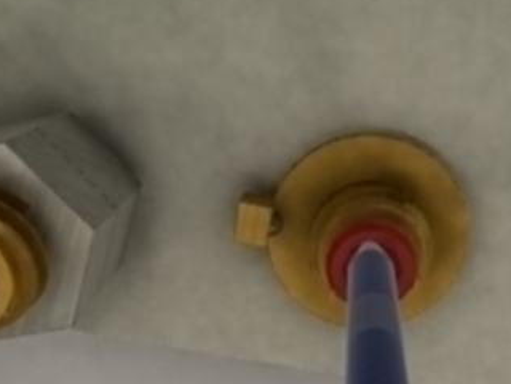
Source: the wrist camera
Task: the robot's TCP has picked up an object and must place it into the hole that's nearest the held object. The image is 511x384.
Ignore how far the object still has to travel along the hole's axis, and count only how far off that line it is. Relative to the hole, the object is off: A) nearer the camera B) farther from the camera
A
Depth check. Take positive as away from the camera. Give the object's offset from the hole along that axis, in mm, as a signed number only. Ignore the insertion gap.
-5.4
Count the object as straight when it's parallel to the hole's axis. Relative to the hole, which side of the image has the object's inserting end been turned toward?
Right
